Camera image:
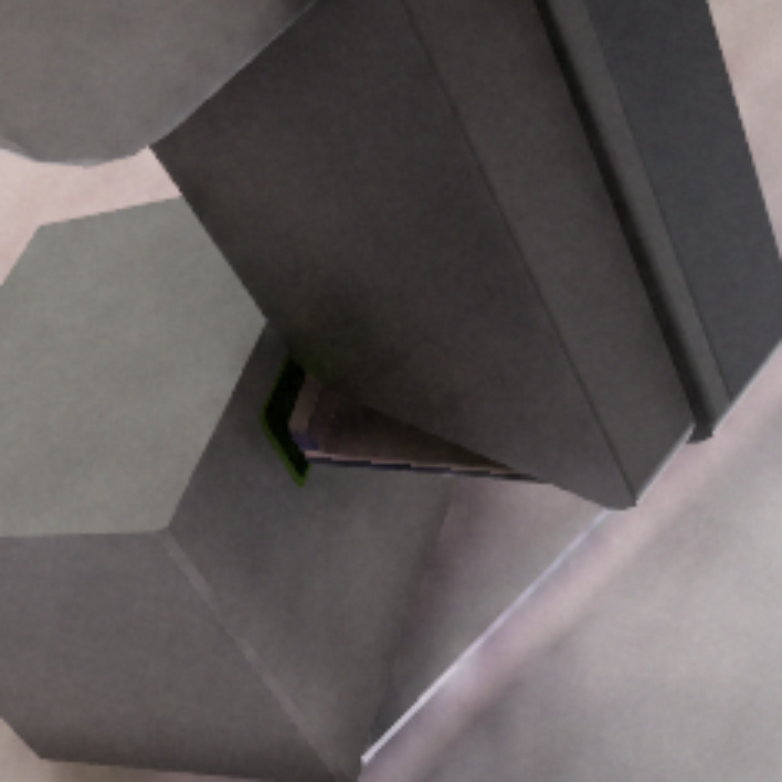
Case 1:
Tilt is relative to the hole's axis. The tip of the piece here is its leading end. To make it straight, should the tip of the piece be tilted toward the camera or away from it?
The tip should be tilted 5° away from the camera.
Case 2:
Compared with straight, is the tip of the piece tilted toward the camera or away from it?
The tip is tilted 5° toward the camera.
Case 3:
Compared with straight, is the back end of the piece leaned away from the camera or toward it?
Away from the camera
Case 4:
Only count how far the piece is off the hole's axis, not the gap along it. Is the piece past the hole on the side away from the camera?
No
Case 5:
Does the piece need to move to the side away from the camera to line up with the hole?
Yes
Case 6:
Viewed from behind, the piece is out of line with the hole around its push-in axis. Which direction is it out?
Counterclockwise
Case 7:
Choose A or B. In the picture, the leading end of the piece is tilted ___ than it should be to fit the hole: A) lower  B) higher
B
